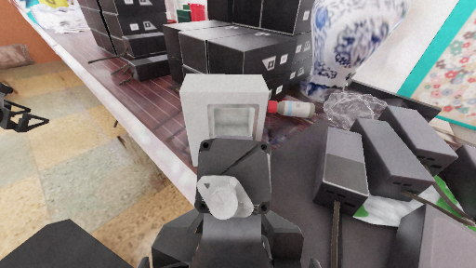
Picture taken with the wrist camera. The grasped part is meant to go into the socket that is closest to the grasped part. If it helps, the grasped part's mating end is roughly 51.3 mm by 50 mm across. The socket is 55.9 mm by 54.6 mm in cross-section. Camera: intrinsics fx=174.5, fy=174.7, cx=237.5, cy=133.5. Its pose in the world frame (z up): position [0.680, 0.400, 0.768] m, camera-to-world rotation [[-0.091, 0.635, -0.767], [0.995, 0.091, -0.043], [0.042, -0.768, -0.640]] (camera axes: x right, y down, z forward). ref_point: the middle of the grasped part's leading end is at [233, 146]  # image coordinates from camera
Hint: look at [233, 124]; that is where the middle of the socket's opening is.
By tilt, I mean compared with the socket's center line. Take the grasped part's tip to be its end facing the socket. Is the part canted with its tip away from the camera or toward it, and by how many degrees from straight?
Tip toward the camera, 4.8°
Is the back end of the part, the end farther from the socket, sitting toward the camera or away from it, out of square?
Away from it
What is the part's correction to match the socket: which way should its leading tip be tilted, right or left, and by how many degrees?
Left, 4.4 degrees
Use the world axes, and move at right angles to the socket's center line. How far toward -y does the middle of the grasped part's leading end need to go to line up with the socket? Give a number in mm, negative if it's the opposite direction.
+0.4
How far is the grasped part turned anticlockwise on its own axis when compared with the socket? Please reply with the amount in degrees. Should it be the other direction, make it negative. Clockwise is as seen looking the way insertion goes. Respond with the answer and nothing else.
-0.2
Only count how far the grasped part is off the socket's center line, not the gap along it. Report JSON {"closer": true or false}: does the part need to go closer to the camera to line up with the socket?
{"closer": true}
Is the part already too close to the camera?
No
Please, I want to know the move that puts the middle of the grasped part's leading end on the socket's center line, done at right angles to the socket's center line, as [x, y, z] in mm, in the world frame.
[0.1, -0.4, 33.1]
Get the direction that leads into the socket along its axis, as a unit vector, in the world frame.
[-0.99, -0.17, 0.00]
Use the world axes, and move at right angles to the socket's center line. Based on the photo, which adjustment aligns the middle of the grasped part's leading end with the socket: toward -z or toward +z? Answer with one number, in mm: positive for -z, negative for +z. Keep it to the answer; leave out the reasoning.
-33.1
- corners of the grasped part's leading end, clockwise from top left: [215, 134], [252, 135], [248, 157], [216, 156]
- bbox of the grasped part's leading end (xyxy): [215, 134, 252, 157]
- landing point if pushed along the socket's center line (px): [232, 142]
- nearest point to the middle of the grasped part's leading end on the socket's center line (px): [233, 128]
